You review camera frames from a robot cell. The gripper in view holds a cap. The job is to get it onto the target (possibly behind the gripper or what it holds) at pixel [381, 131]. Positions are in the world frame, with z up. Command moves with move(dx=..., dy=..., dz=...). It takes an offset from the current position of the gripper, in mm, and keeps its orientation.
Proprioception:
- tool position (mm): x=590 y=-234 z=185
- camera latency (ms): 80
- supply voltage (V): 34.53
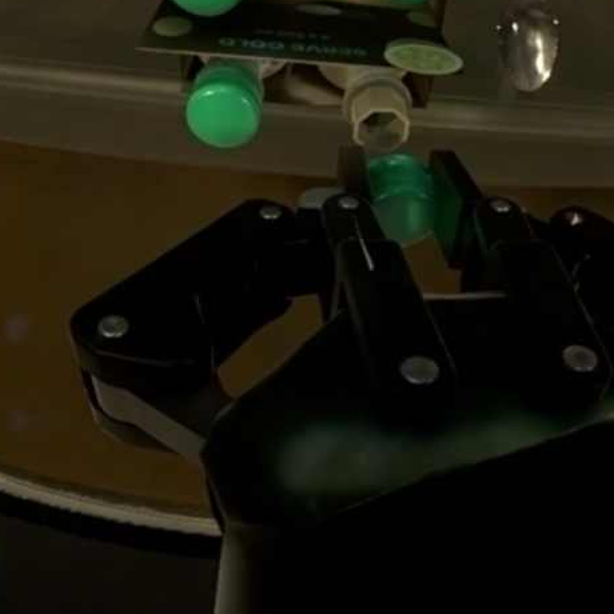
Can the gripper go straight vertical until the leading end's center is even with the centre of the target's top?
move(dx=0, dy=0, dz=-21)
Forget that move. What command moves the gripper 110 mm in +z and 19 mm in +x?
move(dx=19, dy=0, dz=110)
